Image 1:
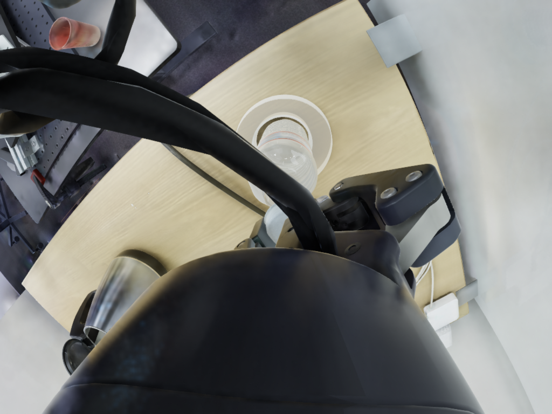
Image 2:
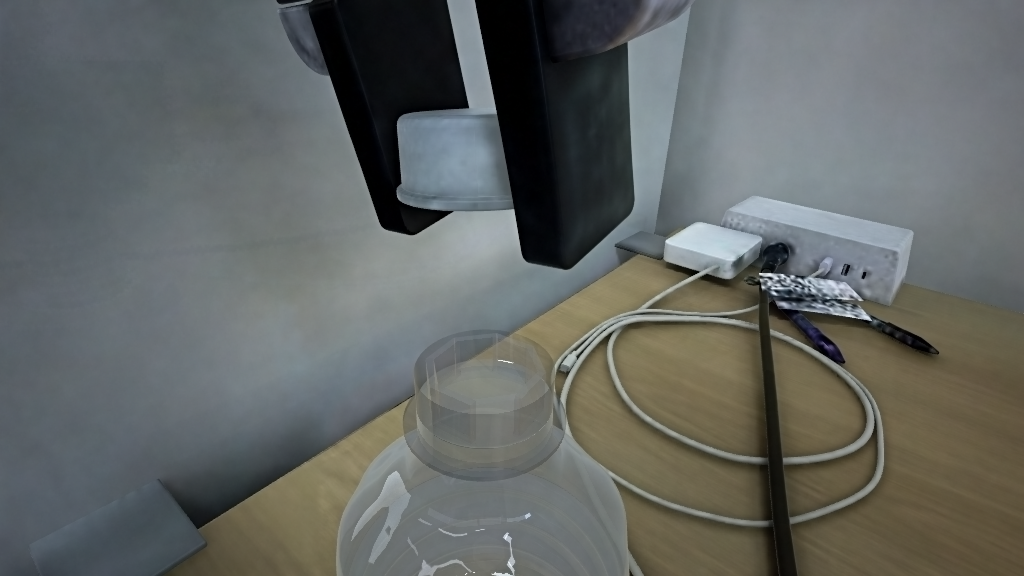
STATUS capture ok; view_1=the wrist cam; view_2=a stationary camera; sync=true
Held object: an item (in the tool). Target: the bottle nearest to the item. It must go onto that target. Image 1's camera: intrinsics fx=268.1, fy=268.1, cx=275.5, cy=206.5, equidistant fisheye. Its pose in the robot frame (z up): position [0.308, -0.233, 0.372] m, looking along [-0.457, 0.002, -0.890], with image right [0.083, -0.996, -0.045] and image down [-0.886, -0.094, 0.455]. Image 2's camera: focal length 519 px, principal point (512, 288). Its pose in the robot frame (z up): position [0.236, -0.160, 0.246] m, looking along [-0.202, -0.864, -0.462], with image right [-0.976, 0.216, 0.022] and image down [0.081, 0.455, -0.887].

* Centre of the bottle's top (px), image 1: (281, 197)
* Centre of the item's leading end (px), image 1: (286, 220)
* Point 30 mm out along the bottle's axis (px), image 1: (279, 217)
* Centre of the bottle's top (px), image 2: (484, 365)
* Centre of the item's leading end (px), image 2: (489, 191)
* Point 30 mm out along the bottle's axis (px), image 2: (484, 204)
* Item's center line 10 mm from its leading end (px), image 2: (485, 125)
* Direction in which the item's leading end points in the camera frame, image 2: [0.04, 0.93, 0.36]
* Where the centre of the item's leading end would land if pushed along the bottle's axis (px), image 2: (489, 351)
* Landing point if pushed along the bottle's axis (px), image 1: (286, 199)

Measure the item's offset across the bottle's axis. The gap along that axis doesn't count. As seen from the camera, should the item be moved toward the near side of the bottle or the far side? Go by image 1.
near

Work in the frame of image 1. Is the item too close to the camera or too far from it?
Too far

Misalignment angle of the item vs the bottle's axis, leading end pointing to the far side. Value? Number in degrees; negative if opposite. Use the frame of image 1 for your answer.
1

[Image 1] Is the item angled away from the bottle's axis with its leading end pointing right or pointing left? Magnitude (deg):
Left, 7 deg

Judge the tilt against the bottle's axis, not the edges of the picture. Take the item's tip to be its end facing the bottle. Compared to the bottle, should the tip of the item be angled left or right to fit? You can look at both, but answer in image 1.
Right.
